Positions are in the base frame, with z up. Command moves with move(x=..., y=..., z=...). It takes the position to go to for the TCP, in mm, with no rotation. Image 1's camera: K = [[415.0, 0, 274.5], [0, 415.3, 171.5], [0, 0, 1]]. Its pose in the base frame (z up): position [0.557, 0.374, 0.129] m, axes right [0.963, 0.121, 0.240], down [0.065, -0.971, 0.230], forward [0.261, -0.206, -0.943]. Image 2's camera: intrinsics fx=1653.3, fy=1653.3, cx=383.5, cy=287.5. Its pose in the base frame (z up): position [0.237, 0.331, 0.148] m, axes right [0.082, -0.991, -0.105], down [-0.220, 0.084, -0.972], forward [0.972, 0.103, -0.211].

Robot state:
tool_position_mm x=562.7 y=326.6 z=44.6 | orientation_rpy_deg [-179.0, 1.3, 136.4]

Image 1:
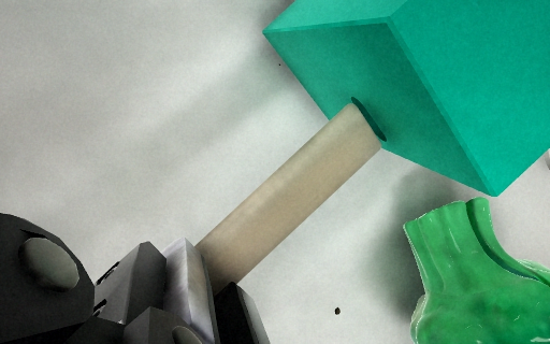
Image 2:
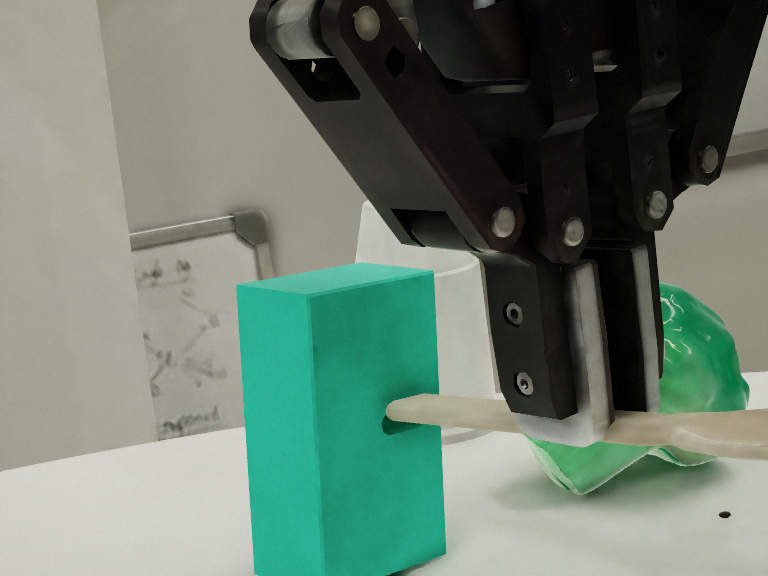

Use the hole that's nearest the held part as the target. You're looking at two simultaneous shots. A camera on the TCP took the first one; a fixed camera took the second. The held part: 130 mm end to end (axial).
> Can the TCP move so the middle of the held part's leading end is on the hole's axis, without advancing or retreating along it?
move(x=563.4, y=325.9, z=40.9)
